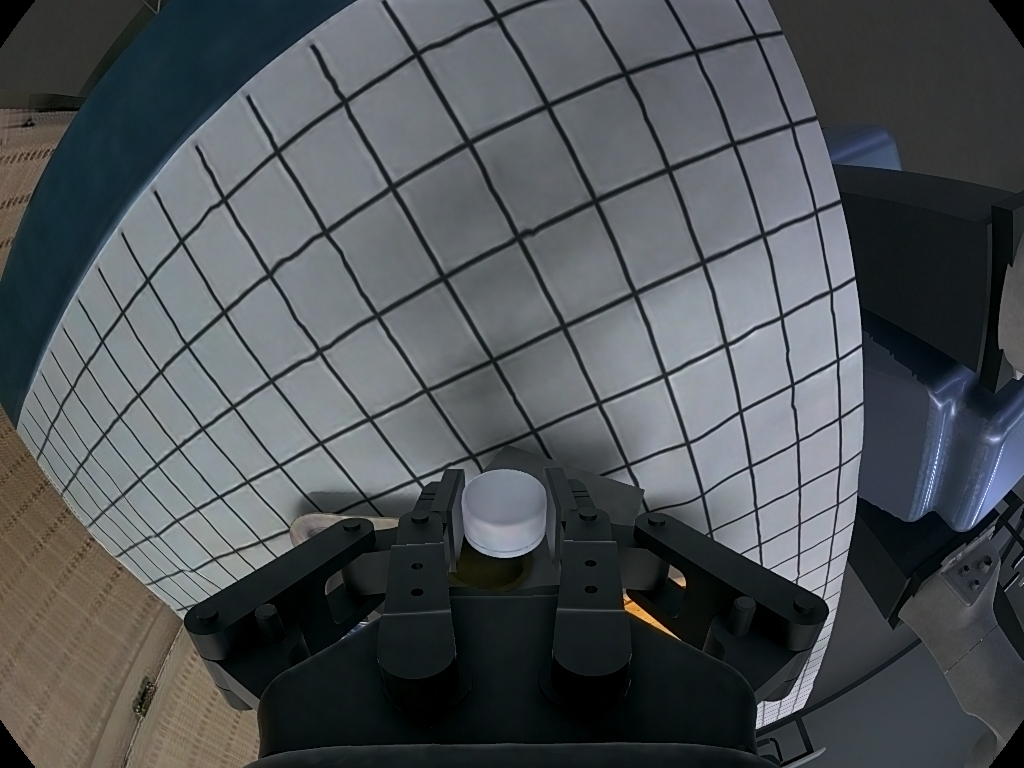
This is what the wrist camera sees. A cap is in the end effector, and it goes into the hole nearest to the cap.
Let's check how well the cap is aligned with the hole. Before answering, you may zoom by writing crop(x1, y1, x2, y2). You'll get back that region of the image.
crop(380, 460, 600, 680)
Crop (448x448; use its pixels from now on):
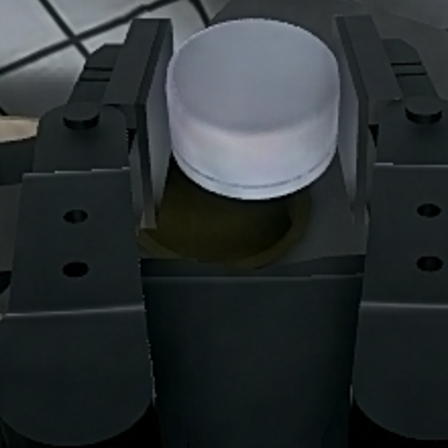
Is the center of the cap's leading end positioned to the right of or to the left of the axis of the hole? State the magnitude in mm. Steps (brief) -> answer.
Leading end at (254, 136), hole at (214, 194)
Gap along the axis ≈ 15.6 mm
Pushed straight in, it lands at (246, 189)
Its miss has a component of 31.7 px to the right
Scale that way ≈ 5.14 px/mm
Offset = 31.7 / 5.14 = 6.2 mm
Final answer: 6.2 mm right
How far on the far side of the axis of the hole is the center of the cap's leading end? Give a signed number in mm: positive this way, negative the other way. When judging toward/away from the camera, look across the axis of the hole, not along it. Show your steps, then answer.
Leading end at (254, 136), hole at (214, 194)
Gap along the axis ≈ 15.6 mm
Pushed straight in, it lands at (246, 189)
Its miss has a component of 8.2 px further from the camera
Scale that way ≈ 3.83 px/mm
Offset = 8.2 / 3.83 = 2.1 mm
Final answer: 2.1
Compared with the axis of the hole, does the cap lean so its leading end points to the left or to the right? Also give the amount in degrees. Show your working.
Leading end at (254, 136)
10 mm back along its center line: (253, 97)
If it were straight, that would be at (259, 97)
The difference has a component of 6.0 px to the left
At about 5.67 px/mm, that's 6.0 / 5.67 = 1.1 mm
Its rear end leans asin(1.1 / 10) = 6° that way, so its leading end points to the right
Final answer: 6° right
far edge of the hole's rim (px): (222, 134)
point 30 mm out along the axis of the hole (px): (225, 83)
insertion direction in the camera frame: [-0.10, 0.89, 0.45]
